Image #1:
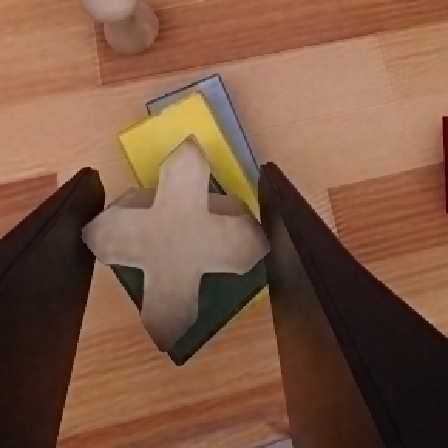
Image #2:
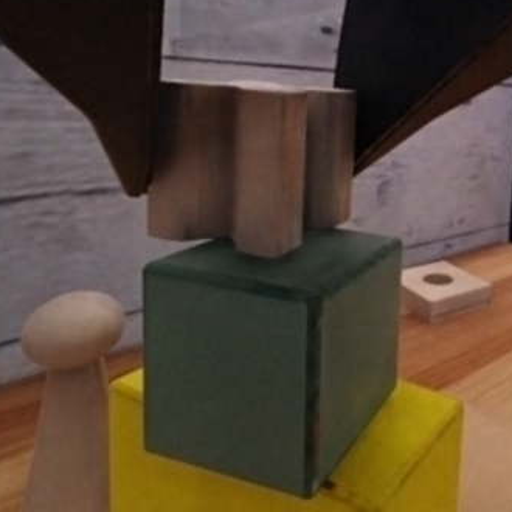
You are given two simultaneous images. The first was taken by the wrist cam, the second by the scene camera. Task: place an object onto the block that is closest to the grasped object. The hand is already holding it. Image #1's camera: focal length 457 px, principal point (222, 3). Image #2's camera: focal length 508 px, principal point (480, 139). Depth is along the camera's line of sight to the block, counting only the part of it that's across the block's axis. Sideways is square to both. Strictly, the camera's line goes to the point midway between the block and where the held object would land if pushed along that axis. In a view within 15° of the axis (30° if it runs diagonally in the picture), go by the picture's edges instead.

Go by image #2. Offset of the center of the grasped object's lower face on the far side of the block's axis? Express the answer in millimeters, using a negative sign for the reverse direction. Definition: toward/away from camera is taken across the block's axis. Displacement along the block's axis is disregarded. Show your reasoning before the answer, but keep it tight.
Image #2: leading end at (259, 227), block at (289, 247)
Image #1: leading end at (182, 212), block at (191, 261)
Let g be the gap along the axis, d the offset away from image #2's camera, and s the offset to the right in image #2
s ≈ -4.8 mm
In image #2 it looks 3.7 mm out along the axis: 0.95 g + 0.31 d + 0.01 s = 3.7
In image #1 it looks -9.6 mm out along the axis: 0.23 g - 0.95 d + 0.21 s = -9.6
Solving: g = 0.9 mm, d = 9.3 mm
So: 9.3
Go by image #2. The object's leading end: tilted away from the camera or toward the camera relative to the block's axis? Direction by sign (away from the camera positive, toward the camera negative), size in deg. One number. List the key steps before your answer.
If it were straight, the object would be seen about 74° from end-on
It's seen about 73° from end-on
Its back end leans 74 - 73 = 1° toward the camera, so its leading end points away from the camera
So: 1
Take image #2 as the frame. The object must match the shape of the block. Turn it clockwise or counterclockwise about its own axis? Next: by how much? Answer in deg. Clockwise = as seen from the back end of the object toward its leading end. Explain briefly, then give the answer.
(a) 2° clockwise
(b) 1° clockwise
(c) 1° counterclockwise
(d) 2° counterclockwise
Across its leading end, its midline runs from (201, 217) to (320, 237)
Matched to the block, that would run from (203, 217) to (318, 237)
So it's rolled about 2° counterclockwise
So: a
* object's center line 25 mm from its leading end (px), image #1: (176, 239)
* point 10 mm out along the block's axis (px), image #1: (191, 275)
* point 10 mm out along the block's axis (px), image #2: (291, 187)
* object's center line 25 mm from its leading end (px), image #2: (262, 85)
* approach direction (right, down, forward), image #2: [-0.07, 0.99, 0.10]
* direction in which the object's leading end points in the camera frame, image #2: [-0.08, 0.99, 0.13]
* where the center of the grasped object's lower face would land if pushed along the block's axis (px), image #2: (259, 232)
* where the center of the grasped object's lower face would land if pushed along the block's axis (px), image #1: (182, 211)
